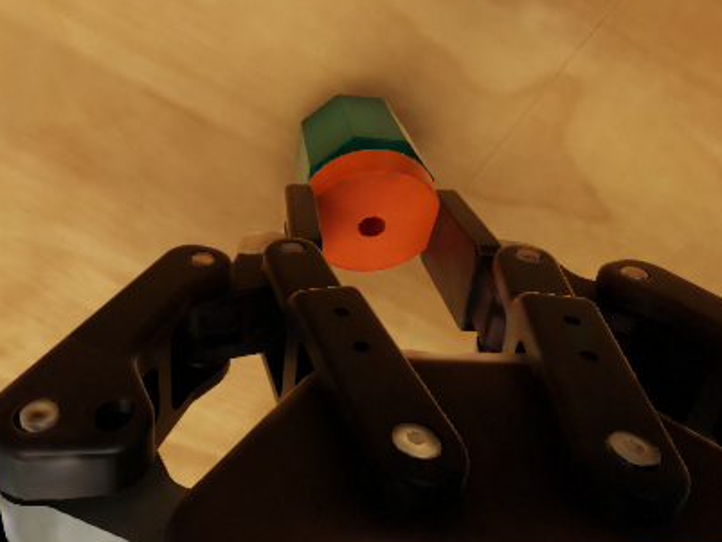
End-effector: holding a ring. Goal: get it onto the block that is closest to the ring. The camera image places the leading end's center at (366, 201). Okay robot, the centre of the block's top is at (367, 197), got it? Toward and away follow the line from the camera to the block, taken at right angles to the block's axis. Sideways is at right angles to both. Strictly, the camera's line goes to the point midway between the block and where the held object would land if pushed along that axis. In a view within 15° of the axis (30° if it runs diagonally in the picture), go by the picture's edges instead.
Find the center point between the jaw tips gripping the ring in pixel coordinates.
(365, 217)

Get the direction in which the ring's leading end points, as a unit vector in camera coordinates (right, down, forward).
[0.02, -0.66, 0.75]

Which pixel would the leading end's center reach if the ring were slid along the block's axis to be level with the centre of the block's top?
(360, 184)

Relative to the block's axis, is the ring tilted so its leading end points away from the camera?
No

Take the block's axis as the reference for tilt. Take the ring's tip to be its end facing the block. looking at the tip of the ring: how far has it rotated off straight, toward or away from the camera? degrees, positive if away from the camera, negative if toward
-11°

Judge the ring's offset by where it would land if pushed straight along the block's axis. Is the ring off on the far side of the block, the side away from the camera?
No

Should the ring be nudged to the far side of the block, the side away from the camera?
Yes

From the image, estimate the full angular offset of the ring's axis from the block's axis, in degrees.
12°
